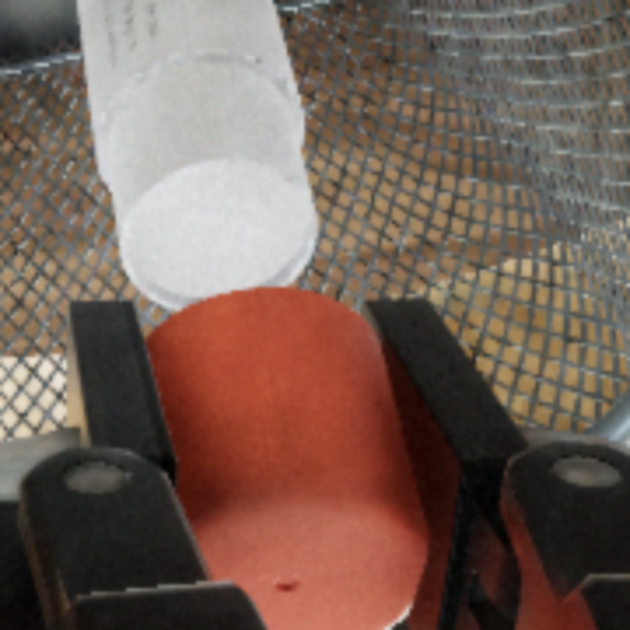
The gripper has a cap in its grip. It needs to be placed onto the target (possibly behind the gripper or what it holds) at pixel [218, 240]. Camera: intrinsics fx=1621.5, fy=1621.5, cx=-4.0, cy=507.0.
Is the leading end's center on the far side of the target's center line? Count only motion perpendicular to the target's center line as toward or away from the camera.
no
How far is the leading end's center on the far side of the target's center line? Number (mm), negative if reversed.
-6
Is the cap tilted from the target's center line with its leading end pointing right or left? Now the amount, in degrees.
right, 1°
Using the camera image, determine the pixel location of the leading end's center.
(252, 386)
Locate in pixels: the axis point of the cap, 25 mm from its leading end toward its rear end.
(286, 576)
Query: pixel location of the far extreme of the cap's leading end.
(269, 473)
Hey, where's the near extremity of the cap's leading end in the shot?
(233, 288)
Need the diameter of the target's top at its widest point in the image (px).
199 px
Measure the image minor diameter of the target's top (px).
151 px
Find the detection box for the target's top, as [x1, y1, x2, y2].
[120, 159, 317, 314]
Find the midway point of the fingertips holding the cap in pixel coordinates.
(240, 388)
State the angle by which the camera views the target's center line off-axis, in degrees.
40°
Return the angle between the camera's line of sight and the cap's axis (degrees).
45°
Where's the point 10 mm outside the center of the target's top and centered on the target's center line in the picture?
(229, 297)
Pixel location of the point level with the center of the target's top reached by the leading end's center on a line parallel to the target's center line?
(214, 198)
